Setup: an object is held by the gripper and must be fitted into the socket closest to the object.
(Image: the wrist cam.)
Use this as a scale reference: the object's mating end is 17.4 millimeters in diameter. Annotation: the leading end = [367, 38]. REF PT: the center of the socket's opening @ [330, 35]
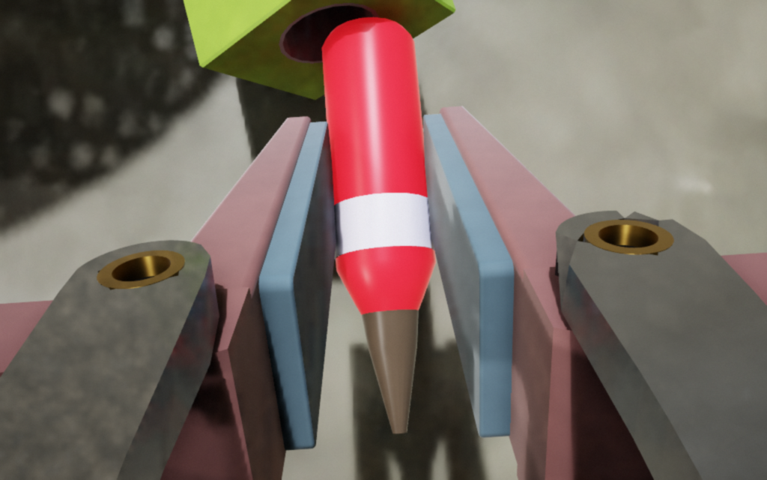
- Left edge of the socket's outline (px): [284, 50]
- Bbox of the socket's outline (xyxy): [283, 5, 376, 61]
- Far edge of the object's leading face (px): [372, 59]
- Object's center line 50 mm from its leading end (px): [389, 301]
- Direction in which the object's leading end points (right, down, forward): [-0.08, -0.98, 0.20]
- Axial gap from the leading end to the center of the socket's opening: 2.6 mm
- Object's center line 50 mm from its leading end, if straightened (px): [445, 291]
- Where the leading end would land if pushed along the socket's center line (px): [363, 26]
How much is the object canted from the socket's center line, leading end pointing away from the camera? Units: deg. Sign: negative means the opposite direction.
1
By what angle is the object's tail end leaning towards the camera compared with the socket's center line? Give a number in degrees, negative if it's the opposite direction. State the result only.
1
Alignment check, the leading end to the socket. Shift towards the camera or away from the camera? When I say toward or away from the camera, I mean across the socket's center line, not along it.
Towards
